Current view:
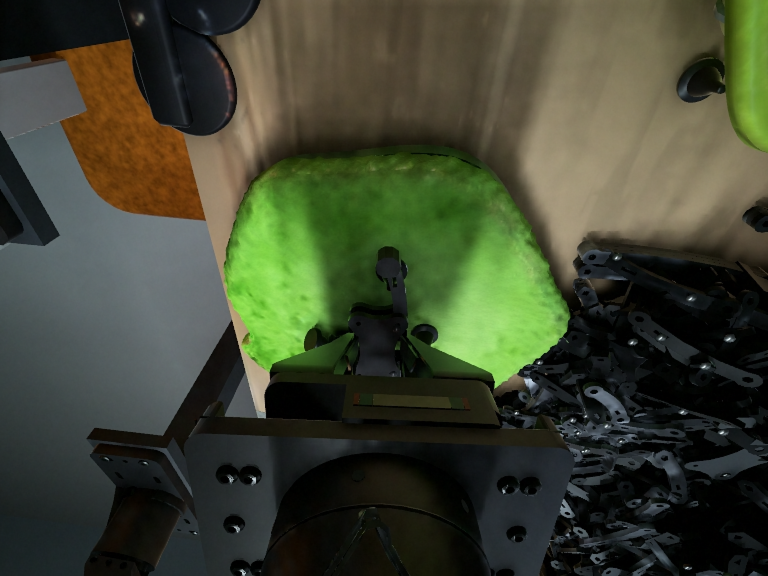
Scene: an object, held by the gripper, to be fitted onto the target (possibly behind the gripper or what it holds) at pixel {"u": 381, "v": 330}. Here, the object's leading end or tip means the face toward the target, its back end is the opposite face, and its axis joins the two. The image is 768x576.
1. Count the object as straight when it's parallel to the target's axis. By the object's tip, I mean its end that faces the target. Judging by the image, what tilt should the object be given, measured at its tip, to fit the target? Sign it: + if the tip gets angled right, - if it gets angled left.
4°

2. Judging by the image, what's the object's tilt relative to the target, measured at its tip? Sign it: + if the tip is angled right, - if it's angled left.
-4°

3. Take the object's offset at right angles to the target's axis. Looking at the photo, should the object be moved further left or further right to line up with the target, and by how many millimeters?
Further right, 1.5 mm

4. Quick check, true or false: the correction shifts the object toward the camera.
False

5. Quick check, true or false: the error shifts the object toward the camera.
True

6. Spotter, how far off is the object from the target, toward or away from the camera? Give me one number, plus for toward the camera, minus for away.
+7.7 mm
